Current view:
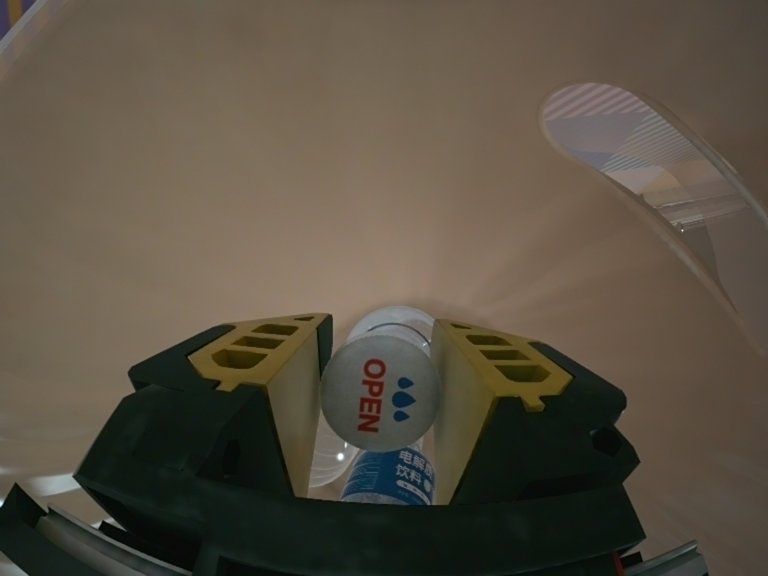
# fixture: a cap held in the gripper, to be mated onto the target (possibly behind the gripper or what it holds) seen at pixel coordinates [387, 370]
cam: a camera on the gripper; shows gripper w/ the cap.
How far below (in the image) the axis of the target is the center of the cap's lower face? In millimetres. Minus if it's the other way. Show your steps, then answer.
Leading end at (380, 385), target at (387, 370)
Gap along the axis ≈ 13.7 mm
Pushed straight on, it lands at (386, 380)
Its miss has a component of 9.9 px toward the bottom of the picture
Scale that way ≈ 2.81 px/mm
Offset = 9.9 / 2.81 = 3.5 mm
Answer: 3.5

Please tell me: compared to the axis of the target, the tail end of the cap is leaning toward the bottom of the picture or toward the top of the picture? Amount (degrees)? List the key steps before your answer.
Leading end at (380, 385)
10 mm back along its center line: (380, 393)
If it were straight, that would be at (374, 390)
The difference has a component of 3.2 px toward the bottom of the picture
At about 3.43 px/mm, that's 3.2 / 3.43 = 0.9 mm
Its tail end leans asin(0.9 / 10) = 5° that way, so its leading end points toward the top of the picture
Answer: down, 5°

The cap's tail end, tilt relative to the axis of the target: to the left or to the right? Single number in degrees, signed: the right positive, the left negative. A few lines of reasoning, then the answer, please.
Leading end at (380, 385)
10 mm back along its center line: (380, 393)
If it were straight, that would be at (374, 390)
The difference has a component of 6.0 px to the right
At about 3.48 px/mm, that's 6.0 / 3.48 = 1.7 mm
Its tail end leans asin(1.7 / 10) = 10° that way, so its leading end points to the left
Answer: 10

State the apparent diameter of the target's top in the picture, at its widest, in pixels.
81 px

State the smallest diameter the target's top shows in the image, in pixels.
80 px

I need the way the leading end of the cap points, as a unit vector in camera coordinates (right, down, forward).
[-0.03, 0.04, 1.00]

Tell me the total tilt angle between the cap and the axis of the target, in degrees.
11°
